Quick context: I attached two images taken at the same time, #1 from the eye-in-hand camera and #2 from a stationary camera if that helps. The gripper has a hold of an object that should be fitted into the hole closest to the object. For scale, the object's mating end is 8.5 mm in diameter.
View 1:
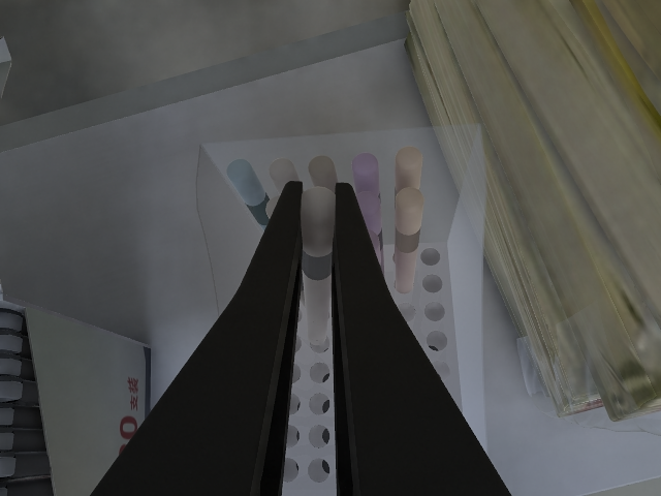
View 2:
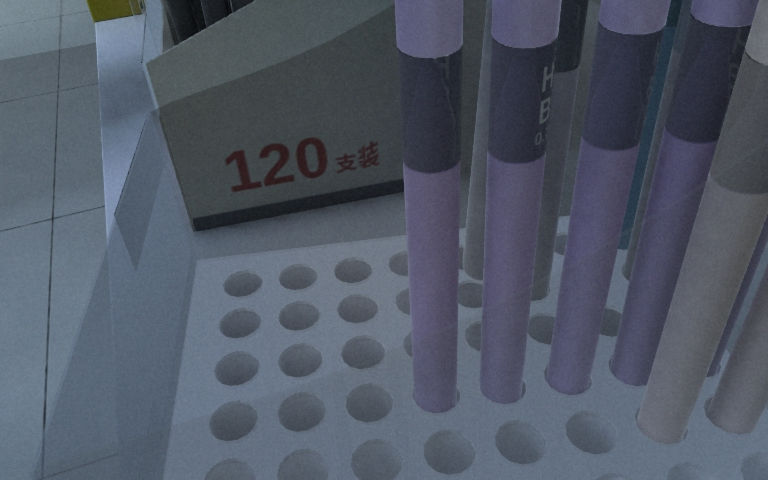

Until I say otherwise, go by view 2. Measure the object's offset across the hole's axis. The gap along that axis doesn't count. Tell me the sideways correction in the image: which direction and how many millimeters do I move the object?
Left, 1.5 mm
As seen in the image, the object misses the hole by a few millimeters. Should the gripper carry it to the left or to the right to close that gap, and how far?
To the left, 1.5 mm
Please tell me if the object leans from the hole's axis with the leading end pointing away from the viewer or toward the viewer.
away
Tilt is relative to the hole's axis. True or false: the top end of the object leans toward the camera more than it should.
True
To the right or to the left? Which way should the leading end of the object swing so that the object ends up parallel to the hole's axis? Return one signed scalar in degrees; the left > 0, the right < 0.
-3
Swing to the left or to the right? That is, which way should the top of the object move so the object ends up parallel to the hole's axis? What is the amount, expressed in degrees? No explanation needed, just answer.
3° left
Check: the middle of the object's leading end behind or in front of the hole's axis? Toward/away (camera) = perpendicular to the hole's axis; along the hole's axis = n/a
behind
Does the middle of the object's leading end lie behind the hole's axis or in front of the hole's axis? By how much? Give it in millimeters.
0.6 mm behind
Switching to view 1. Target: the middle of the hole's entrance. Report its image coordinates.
(319, 342)
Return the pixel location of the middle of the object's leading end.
(316, 336)
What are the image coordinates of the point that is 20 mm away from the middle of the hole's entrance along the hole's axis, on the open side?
(313, 335)
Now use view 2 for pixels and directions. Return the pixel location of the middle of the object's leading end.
(480, 268)
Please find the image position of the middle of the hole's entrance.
(473, 293)
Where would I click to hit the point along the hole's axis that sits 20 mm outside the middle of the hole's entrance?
(475, 227)
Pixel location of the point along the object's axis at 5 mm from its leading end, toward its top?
(482, 254)
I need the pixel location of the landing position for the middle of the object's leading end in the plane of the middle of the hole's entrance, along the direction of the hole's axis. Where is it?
(479, 292)
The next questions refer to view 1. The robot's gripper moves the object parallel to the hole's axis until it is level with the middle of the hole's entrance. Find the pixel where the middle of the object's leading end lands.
(319, 339)
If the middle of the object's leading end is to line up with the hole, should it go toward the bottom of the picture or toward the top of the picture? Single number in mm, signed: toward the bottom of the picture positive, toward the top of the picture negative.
1.6
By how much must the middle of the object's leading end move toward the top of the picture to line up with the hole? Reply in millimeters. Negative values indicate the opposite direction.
-1.6
